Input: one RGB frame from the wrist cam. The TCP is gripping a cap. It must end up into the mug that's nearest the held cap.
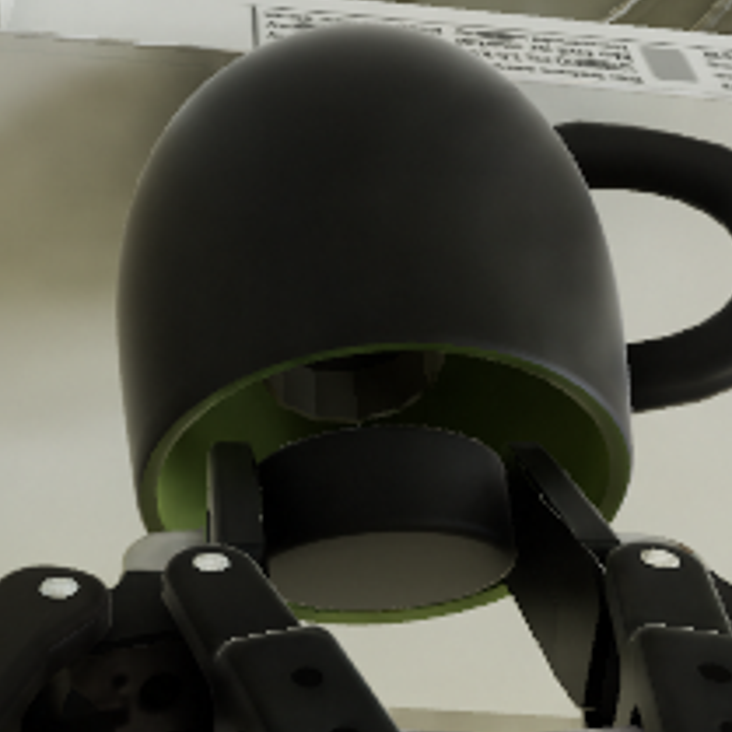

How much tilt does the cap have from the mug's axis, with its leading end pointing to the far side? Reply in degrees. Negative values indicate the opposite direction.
-13
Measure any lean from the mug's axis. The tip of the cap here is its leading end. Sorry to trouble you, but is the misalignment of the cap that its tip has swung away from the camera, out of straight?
No
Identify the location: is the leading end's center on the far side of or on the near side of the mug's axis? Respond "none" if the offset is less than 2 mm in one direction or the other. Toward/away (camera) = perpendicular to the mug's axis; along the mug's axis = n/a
near side
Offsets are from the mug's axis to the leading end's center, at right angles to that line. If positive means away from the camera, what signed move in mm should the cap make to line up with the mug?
+17.2 mm
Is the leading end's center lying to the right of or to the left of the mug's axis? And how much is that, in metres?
left, 0.0004 m
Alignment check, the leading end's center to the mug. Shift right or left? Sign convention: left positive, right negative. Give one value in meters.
-0.0004
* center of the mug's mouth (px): [377, 507]
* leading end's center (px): [371, 478]
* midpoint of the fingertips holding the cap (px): [368, 501]
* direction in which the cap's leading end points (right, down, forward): [0.00, -0.90, 0.44]
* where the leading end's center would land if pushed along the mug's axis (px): [368, 451]
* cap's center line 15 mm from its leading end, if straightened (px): [380, 553]
